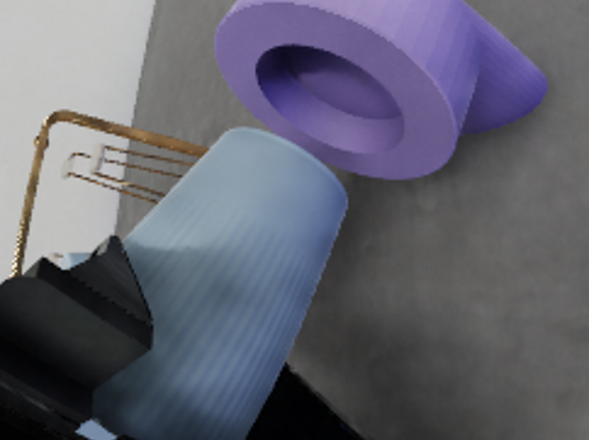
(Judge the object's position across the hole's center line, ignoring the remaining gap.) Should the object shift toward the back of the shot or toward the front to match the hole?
Toward the front

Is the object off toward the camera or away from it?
away

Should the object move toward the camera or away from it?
toward

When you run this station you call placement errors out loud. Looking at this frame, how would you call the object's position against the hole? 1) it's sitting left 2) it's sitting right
1

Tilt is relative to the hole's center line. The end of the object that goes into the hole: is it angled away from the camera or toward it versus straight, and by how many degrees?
Away from the camera, 2°
